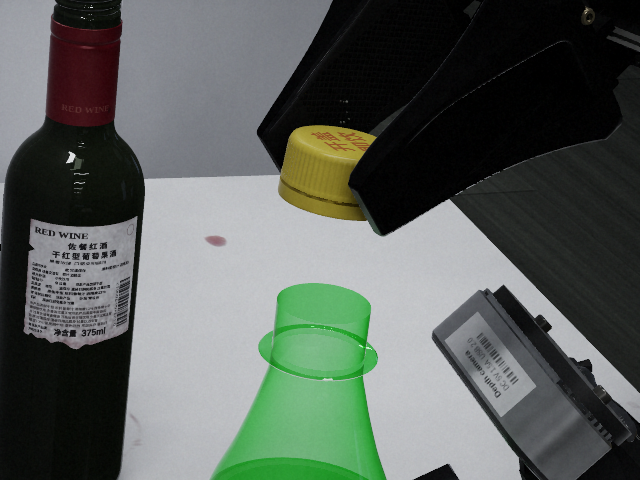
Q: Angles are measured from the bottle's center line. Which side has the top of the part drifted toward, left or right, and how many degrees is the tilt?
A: Right, 4°
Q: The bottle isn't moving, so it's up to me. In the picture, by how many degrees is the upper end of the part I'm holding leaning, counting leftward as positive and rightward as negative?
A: -4°
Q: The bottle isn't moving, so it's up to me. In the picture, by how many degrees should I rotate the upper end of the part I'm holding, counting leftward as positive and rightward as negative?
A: 4°
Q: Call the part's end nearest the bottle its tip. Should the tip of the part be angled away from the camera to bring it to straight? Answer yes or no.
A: yes
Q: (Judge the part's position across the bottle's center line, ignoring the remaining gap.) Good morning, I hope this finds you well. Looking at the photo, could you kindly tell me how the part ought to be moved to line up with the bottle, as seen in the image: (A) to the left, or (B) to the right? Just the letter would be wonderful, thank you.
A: B
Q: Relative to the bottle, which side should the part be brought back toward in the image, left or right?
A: Right
